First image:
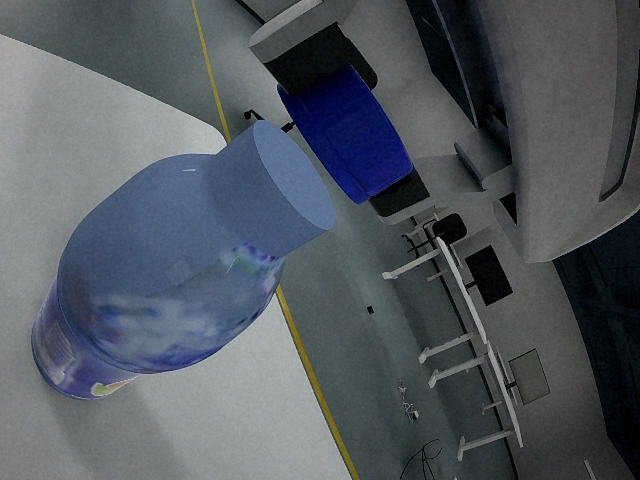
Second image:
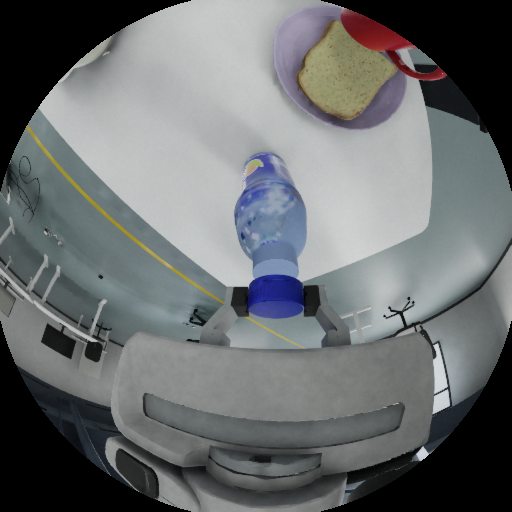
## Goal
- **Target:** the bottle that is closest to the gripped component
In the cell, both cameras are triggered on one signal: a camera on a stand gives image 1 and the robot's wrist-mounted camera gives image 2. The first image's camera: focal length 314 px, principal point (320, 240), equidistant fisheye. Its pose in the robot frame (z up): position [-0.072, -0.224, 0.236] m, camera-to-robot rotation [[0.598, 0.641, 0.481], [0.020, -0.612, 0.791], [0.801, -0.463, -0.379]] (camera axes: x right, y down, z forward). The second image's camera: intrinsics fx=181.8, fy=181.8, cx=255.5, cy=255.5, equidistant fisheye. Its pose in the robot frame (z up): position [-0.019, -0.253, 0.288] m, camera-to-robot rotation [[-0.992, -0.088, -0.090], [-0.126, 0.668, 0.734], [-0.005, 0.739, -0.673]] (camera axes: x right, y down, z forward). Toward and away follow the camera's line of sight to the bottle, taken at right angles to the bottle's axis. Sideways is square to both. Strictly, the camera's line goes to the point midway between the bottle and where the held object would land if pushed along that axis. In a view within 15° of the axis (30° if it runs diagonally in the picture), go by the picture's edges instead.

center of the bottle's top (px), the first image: (297, 172)
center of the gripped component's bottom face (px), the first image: (320, 143)
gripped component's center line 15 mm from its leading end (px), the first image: (365, 113)
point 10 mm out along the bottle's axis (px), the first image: (328, 151)
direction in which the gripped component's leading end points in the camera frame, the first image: [-0.82, 0.50, 0.28]
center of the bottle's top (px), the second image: (275, 274)
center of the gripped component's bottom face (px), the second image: (276, 288)
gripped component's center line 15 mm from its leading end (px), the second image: (276, 307)
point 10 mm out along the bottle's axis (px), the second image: (276, 285)
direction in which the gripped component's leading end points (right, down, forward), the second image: [0.06, -0.80, 0.60]
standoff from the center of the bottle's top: 8 mm
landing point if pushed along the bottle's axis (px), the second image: (275, 279)
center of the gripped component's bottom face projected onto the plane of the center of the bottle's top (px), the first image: (297, 159)
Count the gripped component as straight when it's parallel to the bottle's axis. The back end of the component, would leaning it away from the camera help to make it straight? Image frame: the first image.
No
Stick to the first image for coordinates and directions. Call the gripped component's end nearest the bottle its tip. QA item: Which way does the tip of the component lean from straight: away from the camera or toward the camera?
The tip leans 6° toward the camera.
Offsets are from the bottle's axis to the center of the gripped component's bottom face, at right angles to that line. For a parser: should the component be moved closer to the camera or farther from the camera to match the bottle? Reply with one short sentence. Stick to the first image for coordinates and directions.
It should be moved closer to the camera.
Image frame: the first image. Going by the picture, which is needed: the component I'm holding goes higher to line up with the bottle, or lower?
lower
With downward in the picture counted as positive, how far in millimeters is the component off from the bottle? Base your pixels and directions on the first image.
-3 mm
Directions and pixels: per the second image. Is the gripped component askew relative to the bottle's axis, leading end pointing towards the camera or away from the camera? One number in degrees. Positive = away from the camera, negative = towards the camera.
-5
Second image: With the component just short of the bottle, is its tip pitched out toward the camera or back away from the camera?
Out toward the camera
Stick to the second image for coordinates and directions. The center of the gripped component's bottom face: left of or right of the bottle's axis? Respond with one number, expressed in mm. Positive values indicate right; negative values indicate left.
-1
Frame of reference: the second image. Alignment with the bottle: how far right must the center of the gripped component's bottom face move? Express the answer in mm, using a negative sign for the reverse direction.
1
